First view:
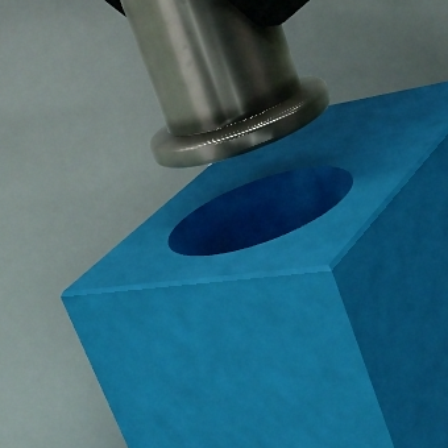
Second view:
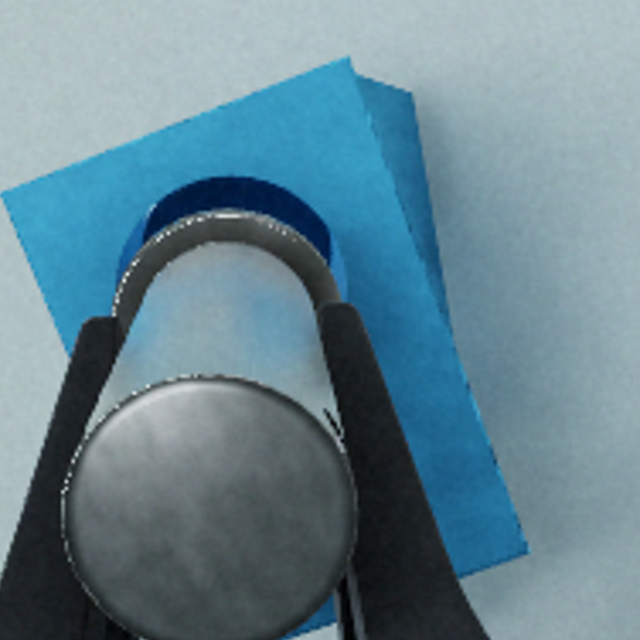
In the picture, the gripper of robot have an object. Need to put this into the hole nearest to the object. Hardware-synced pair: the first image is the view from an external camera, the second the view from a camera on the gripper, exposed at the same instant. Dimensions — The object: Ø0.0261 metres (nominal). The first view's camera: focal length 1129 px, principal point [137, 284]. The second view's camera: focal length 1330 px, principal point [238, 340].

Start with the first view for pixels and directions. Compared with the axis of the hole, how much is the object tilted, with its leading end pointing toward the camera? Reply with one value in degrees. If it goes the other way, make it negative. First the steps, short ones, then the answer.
If it were straight, the object would be seen about 76° from end-on
It's seen about 77° from end-on
Its back end leans 77 - 76 = 1° away from the camera, so its leading end points toward the camera
Answer: 1

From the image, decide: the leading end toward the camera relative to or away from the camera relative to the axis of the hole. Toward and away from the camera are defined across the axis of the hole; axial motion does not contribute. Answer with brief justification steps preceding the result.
Leading end at [242, 131], hole at [258, 209]
Gap along the axis ≈ 11.3 mm
Pushed straight in, it lands at [268, 203]
Its miss has a component of 2.1 px away from the camera
Scale that way ≈ 2.17 px/mm
Offset = 2.1 / 2.17 = 1.0 mm
Answer: Away

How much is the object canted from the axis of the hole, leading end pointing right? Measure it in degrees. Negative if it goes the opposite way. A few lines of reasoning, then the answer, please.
Leading end at [242, 131]
10 mm back along its center line: [219, 64]
If it were straight, that would be at [218, 65]
The difference has a component of 1.3 px right
At about 7.29 px/mm, that's 1.3 / 7.29 = 0.2 mm
Its back end leans asin(0.2 / 10) = 1° that way, so its leading end points left
Answer: -1

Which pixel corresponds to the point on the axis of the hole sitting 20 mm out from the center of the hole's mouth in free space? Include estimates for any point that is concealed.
[210, 80]

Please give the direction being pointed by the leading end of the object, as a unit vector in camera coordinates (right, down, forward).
[0.35, 0.88, 0.32]

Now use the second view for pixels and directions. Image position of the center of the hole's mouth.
[231, 292]

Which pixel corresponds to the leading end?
[228, 323]

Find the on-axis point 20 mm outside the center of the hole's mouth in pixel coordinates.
[226, 320]

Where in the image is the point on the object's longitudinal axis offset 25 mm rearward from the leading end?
[223, 376]

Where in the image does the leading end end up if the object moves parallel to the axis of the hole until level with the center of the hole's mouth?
[230, 307]

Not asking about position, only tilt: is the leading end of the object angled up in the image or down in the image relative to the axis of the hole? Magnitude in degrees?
1 deg up
